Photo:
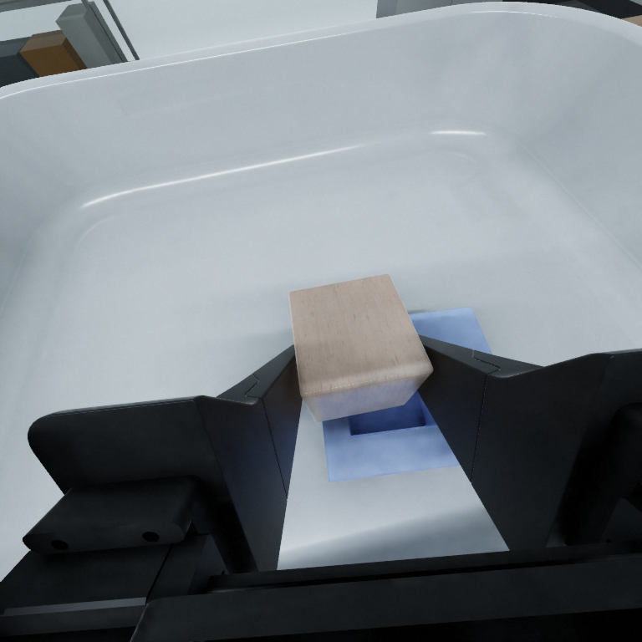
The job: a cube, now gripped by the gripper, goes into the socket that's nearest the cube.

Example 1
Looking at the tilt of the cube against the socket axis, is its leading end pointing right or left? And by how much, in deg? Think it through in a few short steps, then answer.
Leading end at (349, 369)
30 mm back along its center line: (350, 343)
If it were straight, that would be at (353, 354)
The difference has a component of 1.7 px left
At about 2.37 px/mm, that's 1.7 / 2.37 = 0.7 mm
Its tail end leans asin(0.7 / 30) = 1° that way, so its leading end points right
=> Right, 1°
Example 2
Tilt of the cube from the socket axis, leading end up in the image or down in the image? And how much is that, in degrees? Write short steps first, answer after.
Leading end at (349, 369)
30 mm back along its center line: (350, 343)
If it were straight, that would be at (353, 354)
The difference has a component of 10.6 px up in the image
At about 2.26 px/mm, that's 10.6 / 2.26 = 4.7 mm
Its tail end leans asin(4.7 / 30) = 9° that way, so its leading end points down in the image
=> Down, 9°
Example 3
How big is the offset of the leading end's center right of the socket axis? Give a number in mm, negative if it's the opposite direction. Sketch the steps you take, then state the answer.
Leading end at (349, 369), socket at (386, 382)
Gap along the axis ≈ 12.4 mm
Pushed straight in, it lands at (348, 374)
Its miss has a component of 37.8 px left
Scale that way ≈ 1.74 px/mm
Offset = 37.8 / 1.74 = 21.7 mm
=> -21.7
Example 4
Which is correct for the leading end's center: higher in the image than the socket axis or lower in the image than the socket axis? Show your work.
Leading end at (349, 369), socket at (386, 382)
Gap along the axis ≈ 12.4 mm
Pushed straight in, it lands at (348, 374)
Its miss has a component of 8.5 px up in the image
Scale that way ≈ 1.75 px/mm
Offset = 8.5 / 1.75 = 4.9 mm
=> Higher
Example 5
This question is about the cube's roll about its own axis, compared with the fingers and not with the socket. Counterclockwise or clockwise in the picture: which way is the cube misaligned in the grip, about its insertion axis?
counterclockwise
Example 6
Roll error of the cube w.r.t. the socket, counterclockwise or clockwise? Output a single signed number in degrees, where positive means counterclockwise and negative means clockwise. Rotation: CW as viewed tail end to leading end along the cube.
4
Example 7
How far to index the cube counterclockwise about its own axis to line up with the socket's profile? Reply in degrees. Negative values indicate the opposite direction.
-4
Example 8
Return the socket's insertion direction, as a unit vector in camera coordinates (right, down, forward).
[0.06, 0.41, 0.91]
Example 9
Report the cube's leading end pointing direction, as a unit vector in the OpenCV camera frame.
[0.08, 0.55, 0.83]
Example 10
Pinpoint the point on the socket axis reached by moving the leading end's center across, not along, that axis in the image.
(391, 378)
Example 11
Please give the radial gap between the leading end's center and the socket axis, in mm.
22.2 mm
